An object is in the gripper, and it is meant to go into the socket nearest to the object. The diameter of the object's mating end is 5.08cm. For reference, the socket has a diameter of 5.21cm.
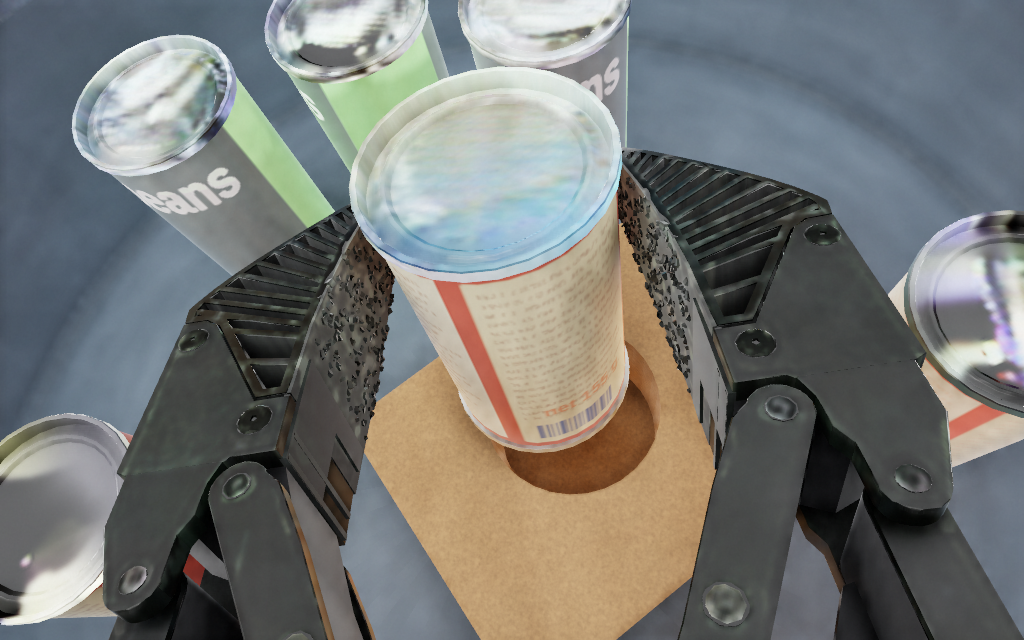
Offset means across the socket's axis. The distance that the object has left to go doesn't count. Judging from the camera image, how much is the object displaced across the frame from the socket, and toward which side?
5.3 mm toward the left
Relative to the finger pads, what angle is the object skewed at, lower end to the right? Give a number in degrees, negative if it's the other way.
0
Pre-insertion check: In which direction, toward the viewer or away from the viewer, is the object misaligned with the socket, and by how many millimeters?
Away from the viewer, 10.6 mm
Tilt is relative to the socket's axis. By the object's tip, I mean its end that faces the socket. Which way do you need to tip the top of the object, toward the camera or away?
toward
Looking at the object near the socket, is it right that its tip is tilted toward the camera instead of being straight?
Yes
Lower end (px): (542, 370)
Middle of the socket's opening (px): (570, 404)
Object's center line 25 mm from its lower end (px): (530, 328)
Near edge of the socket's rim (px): (596, 491)
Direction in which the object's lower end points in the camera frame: [0.17, 0.51, 0.84]
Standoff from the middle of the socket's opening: 6.0 mm
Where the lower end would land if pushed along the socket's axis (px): (544, 377)
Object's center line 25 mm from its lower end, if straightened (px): (532, 340)
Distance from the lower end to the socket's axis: 11.8 mm
